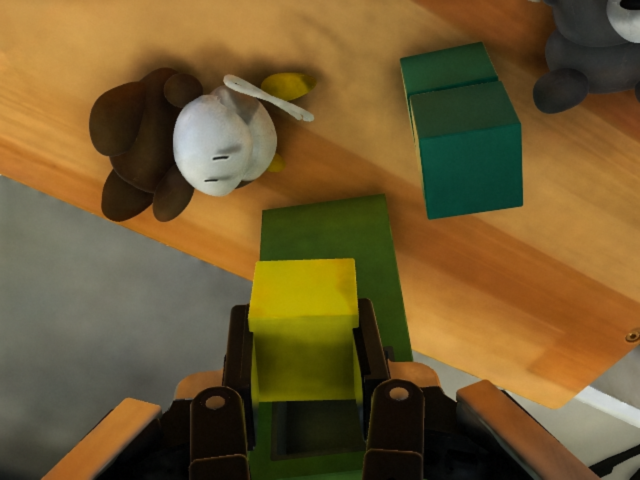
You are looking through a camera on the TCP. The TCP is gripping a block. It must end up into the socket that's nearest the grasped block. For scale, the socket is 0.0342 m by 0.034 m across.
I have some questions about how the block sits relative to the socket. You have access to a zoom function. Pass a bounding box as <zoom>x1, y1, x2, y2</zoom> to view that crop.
<zoom>150, 190, 440, 480</zoom>
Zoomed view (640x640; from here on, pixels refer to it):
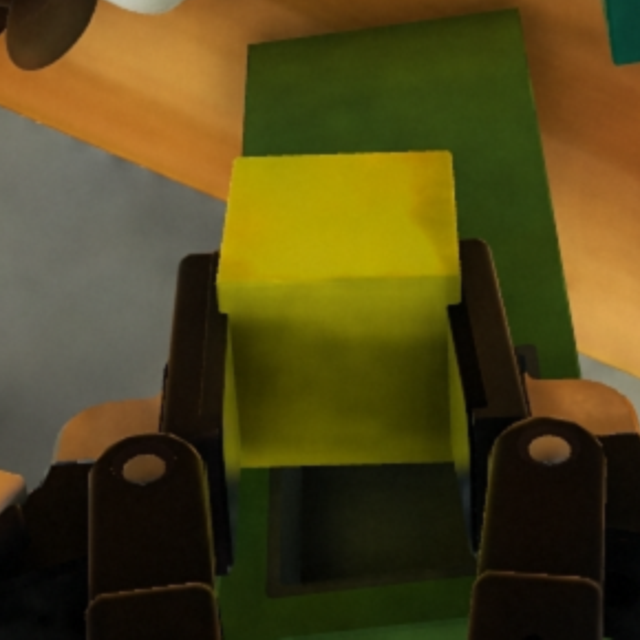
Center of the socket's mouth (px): (408, 463)
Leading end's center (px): (350, 393)
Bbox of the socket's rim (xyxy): [279, 353, 552, 586]
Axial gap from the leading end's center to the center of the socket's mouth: 5.0 mm
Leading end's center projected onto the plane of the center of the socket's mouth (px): (356, 418)

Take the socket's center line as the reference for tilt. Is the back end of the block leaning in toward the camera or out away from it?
away

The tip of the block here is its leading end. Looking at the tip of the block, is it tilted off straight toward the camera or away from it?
Toward

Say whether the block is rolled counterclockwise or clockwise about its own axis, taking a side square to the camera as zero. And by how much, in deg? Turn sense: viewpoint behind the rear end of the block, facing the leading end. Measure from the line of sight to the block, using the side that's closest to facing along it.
3 degrees clockwise

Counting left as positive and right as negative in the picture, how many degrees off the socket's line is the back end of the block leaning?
-8°

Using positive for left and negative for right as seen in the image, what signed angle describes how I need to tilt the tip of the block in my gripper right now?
-8°

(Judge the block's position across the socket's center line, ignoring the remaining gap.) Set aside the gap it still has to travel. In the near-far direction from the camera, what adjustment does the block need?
Move it nearer the camera.

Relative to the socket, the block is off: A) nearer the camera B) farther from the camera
B
